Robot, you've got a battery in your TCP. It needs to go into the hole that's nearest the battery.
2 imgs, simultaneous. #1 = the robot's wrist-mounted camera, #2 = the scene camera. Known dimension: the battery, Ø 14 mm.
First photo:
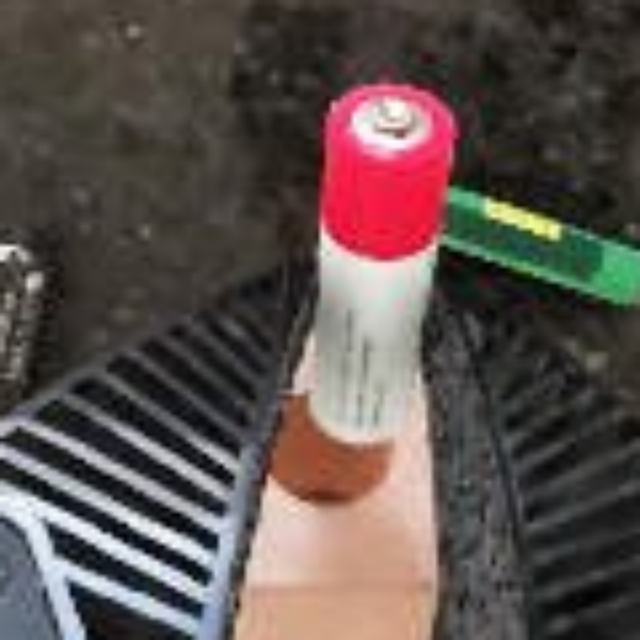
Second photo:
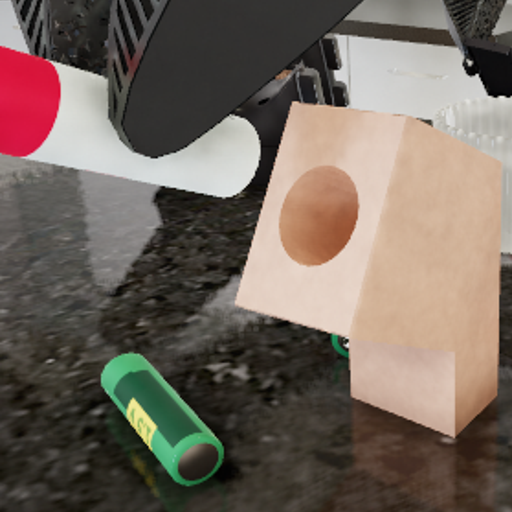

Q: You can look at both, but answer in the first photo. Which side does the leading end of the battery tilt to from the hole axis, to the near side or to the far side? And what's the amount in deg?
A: 4° to the near side
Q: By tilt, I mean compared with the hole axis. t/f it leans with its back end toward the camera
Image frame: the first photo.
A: false
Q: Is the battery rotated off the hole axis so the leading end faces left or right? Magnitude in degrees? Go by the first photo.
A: 1° left
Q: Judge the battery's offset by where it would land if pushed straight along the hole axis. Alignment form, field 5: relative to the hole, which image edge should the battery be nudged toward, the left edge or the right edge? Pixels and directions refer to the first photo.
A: Left edge
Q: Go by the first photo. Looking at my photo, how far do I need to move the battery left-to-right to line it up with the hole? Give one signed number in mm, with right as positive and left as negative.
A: -4.1 mm
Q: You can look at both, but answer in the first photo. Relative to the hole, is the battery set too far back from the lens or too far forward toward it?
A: Too far forward toward the lens, 5.2 mm.
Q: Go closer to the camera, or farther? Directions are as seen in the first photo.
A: Farther.
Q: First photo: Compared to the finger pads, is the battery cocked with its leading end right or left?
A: right
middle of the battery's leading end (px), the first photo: (360, 401)
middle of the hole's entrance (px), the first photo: (328, 444)
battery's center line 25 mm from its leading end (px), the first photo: (375, 272)
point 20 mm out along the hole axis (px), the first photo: (333, 364)
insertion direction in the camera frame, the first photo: [-0.08, 0.76, 0.65]
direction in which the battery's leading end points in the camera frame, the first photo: [-0.09, 0.80, 0.59]
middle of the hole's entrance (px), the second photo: (318, 215)
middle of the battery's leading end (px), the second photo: (232, 157)
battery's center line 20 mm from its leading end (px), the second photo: (126, 131)
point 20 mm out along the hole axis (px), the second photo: (235, 190)
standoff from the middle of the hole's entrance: 0.0194 m
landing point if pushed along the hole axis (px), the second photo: (311, 184)
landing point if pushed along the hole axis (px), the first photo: (353, 478)
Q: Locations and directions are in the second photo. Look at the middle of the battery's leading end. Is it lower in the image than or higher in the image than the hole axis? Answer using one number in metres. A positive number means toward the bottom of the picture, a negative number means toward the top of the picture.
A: -0.0051
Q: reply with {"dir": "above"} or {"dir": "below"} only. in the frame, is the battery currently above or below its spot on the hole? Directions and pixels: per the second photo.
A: {"dir": "above"}
